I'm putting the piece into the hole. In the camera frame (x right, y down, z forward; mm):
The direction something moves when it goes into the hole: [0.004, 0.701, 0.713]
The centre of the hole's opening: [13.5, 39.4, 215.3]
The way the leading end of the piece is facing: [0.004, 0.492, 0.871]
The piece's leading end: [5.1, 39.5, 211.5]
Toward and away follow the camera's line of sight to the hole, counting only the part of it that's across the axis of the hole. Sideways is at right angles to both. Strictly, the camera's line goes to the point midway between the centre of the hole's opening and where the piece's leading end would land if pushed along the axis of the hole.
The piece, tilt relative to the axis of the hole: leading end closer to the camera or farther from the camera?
farther
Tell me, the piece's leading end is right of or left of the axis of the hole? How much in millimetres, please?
left, 8.2 mm
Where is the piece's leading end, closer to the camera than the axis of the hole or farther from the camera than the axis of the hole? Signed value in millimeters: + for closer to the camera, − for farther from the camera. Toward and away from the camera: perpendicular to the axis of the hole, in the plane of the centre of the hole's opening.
+3.3
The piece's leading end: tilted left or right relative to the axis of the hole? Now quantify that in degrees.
left, 1 degree
